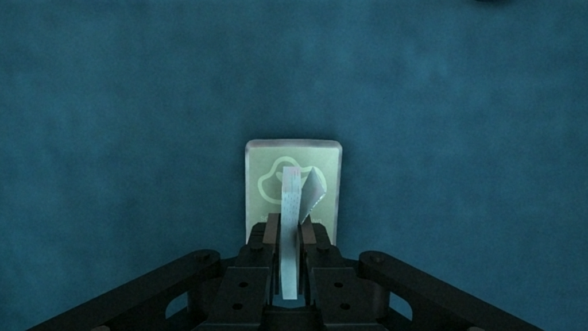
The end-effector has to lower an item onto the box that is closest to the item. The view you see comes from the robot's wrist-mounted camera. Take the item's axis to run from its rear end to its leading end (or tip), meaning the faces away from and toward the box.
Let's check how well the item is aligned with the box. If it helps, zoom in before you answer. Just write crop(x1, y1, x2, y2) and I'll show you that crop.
crop(220, 80, 470, 330)
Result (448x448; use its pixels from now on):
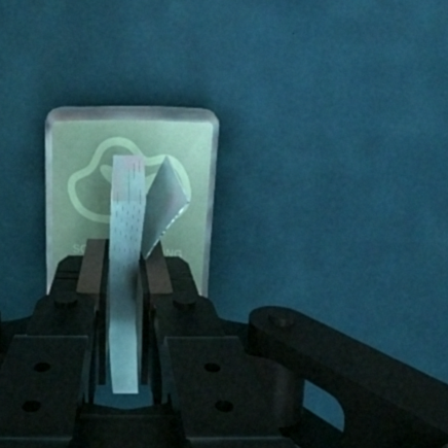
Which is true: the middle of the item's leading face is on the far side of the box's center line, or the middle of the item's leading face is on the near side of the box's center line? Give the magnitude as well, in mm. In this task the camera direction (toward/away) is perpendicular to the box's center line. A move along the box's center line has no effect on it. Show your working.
Leading end at (130, 259), box at (129, 234)
Gap along the axis ≈ 15.6 mm
Pushed straight on, it lands at (130, 240)
Its miss has a component of 6.7 px to the far side
Scale that way ≈ 2.95 px/mm
Offset = 6.7 / 2.95 = 2.3 mm
So: Far side, 2.3 mm
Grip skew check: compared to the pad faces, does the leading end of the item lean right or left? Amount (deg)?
0°
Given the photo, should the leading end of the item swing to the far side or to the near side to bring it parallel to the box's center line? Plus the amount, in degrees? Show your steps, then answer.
If it were straight, the item would be seen about 23° from end-on
It's seen about 45° from end-on
Its rear end leans 45 - 23 = 22° to the far side, so its leading end points to the near side
So: Far side, 22°
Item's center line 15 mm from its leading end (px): (131, 299)
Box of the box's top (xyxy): [50, 118, 213, 339]
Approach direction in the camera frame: [-0.01, -0.21, 0.98]
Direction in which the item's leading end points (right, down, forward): [-0.02, -0.56, 0.83]
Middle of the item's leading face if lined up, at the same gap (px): (130, 252)
